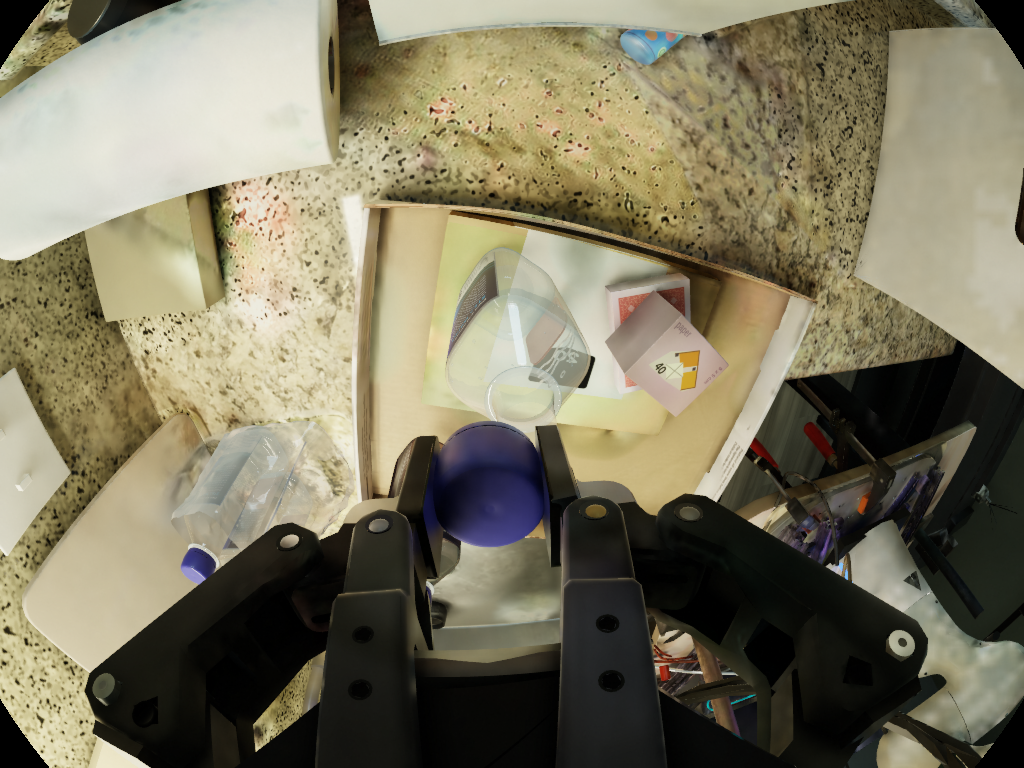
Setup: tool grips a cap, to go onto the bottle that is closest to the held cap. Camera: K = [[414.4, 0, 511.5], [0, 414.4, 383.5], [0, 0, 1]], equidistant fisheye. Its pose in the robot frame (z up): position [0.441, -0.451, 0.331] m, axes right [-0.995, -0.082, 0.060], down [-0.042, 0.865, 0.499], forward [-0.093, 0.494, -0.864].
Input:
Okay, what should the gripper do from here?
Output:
Swing the cap's tail end 10 deg to the far side, pivoting on its leading end. Shift the cap 14 mm right and 15 mm to the far side. Then push it straight on.
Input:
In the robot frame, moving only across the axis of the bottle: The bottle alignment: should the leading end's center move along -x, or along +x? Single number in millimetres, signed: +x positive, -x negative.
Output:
-16
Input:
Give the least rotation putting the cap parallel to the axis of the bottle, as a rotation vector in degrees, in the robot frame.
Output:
[-10, -1, 0]
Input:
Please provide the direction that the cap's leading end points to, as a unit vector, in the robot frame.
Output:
[-0.01, 0.17, -0.99]
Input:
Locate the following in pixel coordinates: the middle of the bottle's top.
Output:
(527, 427)
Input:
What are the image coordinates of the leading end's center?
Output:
(488, 463)
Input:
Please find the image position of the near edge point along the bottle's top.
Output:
(525, 402)
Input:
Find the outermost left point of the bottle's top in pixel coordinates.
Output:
(497, 429)
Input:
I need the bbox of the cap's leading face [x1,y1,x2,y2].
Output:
[439, 418, 538, 503]
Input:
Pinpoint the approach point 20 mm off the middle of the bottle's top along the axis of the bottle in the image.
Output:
(532, 460)
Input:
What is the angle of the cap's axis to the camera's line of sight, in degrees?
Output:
31
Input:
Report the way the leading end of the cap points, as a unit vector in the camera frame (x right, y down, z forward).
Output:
[-0.06, -0.35, 0.94]
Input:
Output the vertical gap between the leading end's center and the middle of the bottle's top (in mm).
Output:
37
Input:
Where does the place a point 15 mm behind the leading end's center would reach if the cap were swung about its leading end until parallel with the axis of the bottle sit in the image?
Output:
(489, 500)
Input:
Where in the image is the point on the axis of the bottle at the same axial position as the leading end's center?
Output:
(537, 495)
